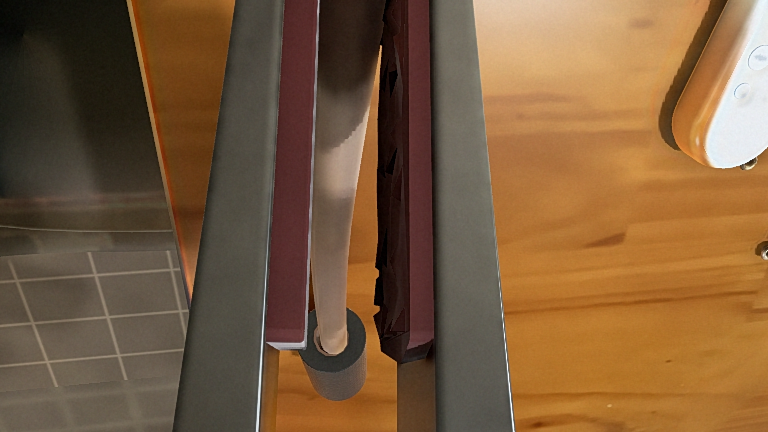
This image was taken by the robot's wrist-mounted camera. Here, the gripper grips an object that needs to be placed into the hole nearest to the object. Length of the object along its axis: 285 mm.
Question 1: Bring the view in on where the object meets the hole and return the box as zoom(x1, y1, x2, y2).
zoom(270, 292, 410, 432)
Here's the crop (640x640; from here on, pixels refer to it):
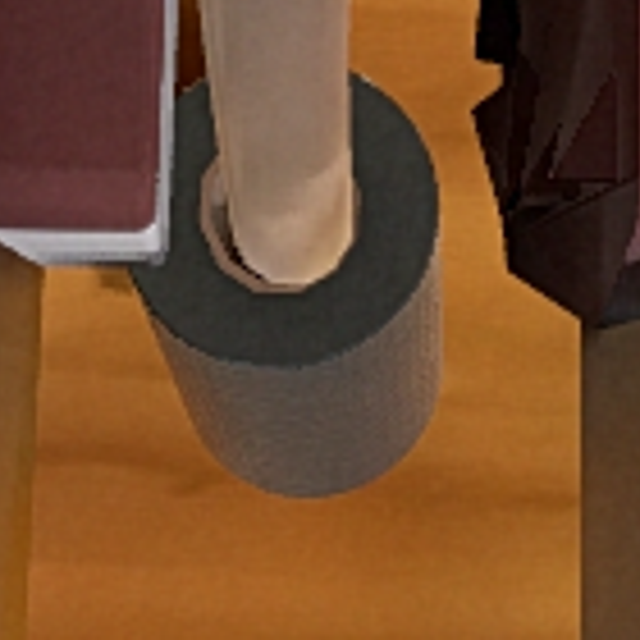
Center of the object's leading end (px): [292, 224]
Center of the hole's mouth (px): [279, 206]
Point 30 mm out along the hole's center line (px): [254, 87]
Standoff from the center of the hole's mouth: 24.7 mm
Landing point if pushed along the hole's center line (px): [309, 311]
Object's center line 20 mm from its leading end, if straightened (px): [275, 138]
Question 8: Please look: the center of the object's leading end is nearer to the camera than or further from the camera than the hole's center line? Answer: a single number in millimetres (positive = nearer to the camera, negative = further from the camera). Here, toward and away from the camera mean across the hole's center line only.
8.9
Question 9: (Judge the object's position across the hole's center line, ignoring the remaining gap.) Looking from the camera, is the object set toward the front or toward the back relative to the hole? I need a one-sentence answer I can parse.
It is set toward the front.
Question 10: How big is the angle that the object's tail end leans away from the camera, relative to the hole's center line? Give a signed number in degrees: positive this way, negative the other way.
-2
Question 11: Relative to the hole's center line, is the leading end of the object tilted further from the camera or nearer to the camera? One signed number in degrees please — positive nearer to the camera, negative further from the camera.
-2
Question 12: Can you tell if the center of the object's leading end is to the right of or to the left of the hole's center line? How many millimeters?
0.7 mm right
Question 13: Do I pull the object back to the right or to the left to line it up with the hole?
left
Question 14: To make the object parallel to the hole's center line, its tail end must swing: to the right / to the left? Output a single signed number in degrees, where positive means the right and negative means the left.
-2
